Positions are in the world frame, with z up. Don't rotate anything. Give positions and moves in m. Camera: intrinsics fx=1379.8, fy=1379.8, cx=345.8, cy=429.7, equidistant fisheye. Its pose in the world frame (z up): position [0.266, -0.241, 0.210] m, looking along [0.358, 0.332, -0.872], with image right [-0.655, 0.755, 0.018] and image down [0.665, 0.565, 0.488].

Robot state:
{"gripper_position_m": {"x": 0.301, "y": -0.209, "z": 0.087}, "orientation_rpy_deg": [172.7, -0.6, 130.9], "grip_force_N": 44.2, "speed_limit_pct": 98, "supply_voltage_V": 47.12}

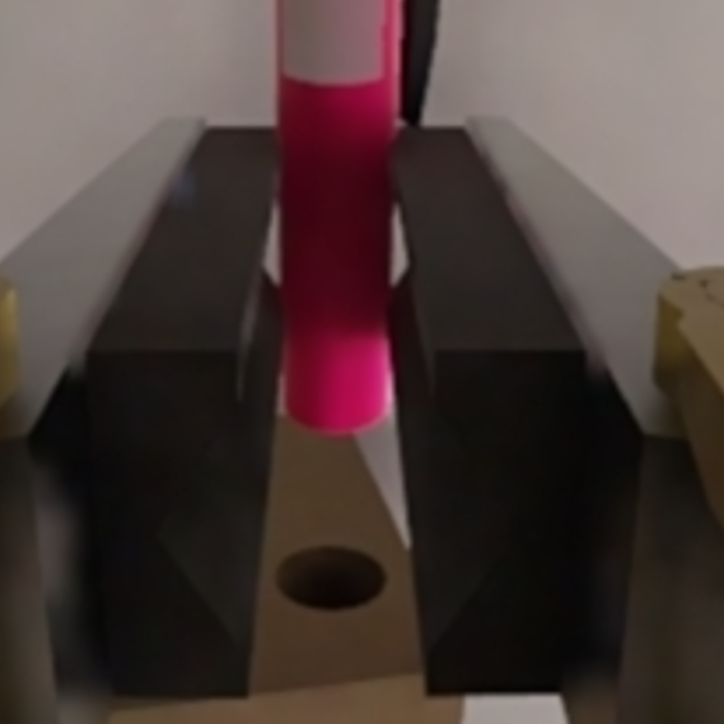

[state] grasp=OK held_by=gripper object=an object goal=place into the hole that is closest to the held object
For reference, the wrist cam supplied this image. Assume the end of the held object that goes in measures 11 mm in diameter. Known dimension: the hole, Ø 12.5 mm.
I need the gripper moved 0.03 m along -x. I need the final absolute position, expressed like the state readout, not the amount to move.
{"x": 0.271, "y": -0.209, "z": 0.087}
